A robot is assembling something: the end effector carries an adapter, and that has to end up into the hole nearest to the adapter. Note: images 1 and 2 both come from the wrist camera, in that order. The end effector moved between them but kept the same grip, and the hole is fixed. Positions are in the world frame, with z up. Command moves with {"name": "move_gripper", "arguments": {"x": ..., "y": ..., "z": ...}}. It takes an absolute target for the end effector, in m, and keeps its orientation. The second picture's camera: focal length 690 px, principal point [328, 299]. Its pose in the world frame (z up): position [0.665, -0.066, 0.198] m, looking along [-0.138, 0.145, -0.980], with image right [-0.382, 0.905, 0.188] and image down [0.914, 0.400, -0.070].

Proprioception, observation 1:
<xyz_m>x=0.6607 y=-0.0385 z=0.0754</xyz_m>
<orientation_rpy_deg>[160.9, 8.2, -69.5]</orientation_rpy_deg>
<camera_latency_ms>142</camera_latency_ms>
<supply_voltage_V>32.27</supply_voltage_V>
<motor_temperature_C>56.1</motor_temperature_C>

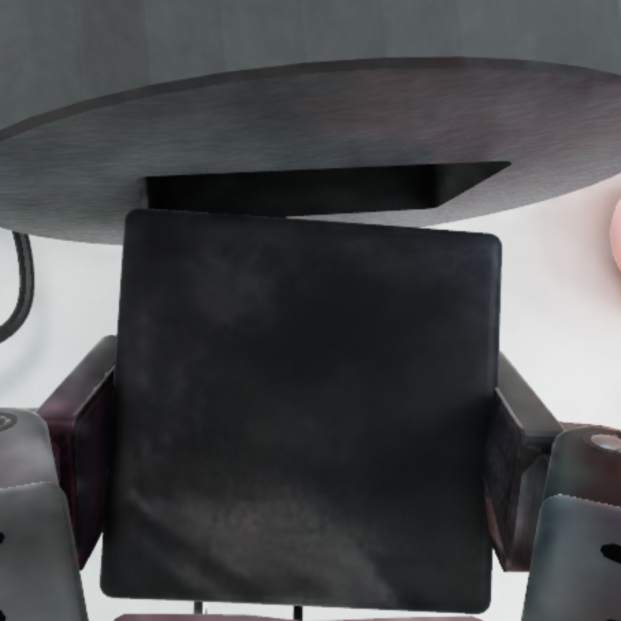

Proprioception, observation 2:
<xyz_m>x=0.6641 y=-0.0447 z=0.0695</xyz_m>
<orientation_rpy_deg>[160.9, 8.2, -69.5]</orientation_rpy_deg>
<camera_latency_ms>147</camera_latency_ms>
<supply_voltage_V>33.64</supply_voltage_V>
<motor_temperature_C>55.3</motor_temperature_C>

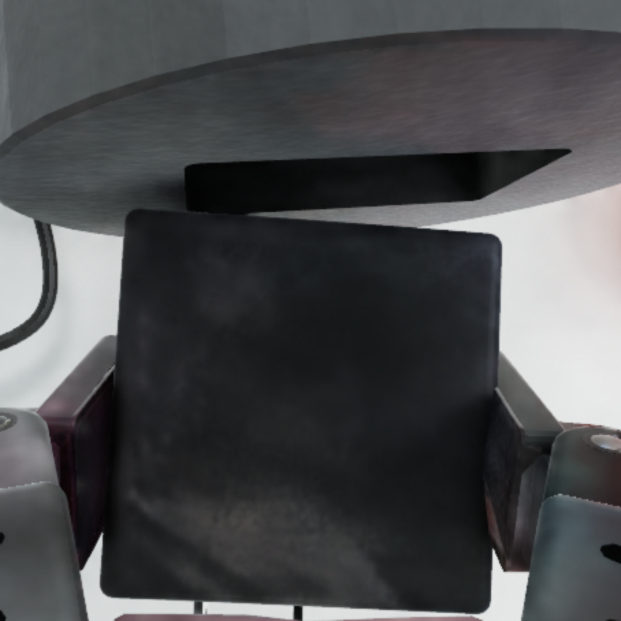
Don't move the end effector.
{"name": "move_gripper", "arguments": {"x": 0.6641, "y": -0.0447, "z": 0.0695}}
